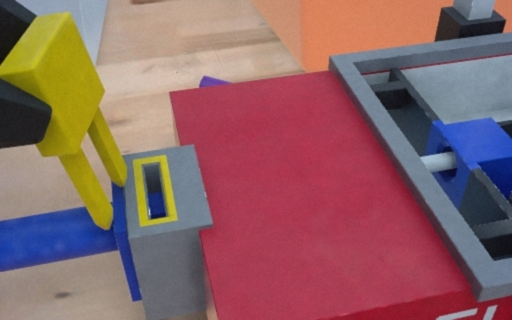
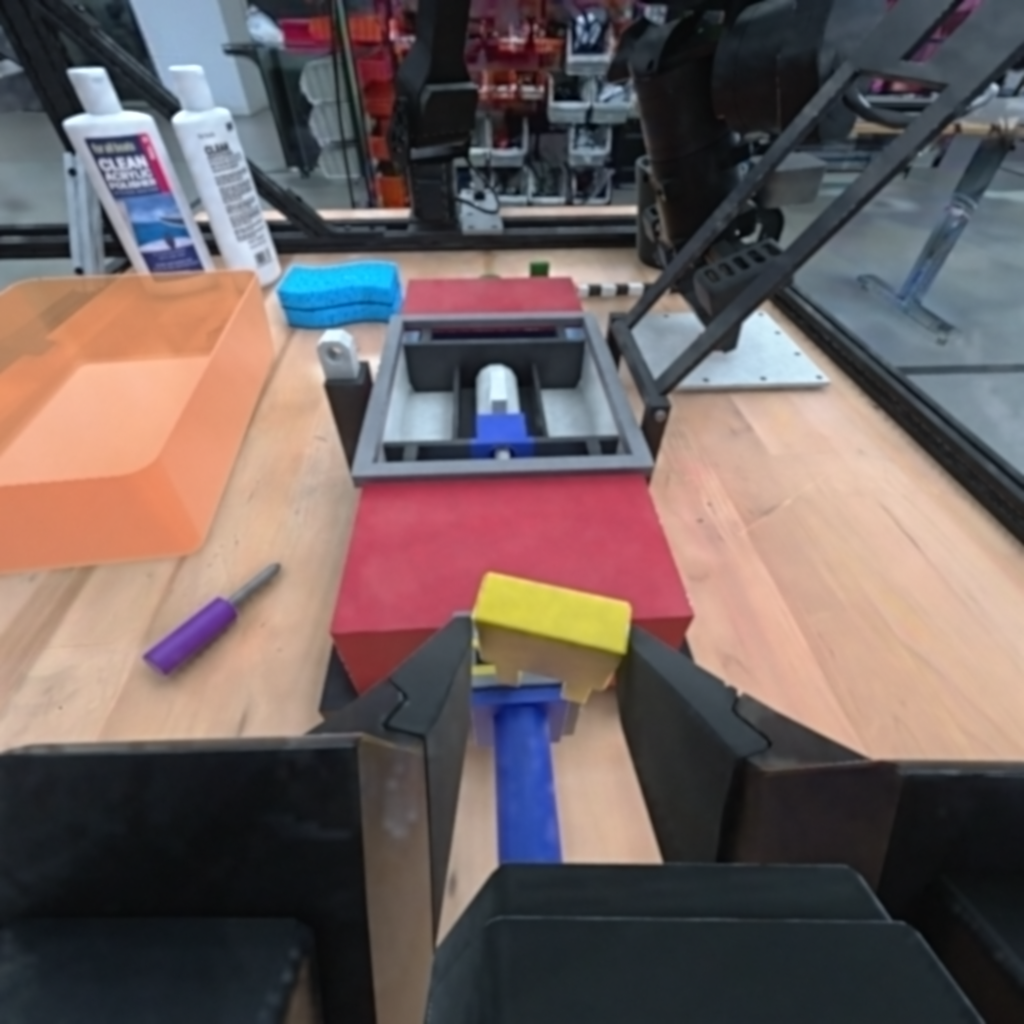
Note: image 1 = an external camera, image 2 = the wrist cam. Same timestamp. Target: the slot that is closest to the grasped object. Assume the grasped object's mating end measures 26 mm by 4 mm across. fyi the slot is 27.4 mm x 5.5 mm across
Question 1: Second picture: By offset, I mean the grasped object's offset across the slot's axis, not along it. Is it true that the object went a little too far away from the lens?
No
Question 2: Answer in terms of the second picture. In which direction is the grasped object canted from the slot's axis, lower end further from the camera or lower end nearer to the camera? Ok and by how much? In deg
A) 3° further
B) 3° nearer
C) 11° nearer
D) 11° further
D
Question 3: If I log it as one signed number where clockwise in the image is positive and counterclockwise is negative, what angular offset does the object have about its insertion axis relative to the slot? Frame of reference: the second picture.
17°
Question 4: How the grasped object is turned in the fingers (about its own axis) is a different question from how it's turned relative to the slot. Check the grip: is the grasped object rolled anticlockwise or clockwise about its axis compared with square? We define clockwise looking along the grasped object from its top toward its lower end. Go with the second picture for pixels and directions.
Clockwise
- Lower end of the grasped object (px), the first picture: (116, 202)
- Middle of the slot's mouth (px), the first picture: (153, 188)
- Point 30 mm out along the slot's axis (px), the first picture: (141, 116)
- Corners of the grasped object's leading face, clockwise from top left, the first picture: (121, 177), (128, 176), (110, 230), (102, 231)
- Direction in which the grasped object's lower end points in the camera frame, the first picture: [0.20, 0.74, 0.64]
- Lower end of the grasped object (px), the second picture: (540, 689)
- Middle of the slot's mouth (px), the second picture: (517, 654)
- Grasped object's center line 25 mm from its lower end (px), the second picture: (544, 664)
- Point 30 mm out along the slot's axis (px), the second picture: (519, 600)
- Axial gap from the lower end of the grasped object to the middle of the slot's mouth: 1.7 mm
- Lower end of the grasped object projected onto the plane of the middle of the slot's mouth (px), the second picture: (540, 691)
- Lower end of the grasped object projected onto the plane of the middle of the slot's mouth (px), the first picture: (117, 206)
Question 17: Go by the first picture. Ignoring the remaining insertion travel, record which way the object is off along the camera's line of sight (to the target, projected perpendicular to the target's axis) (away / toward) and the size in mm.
Toward, 5.2 mm
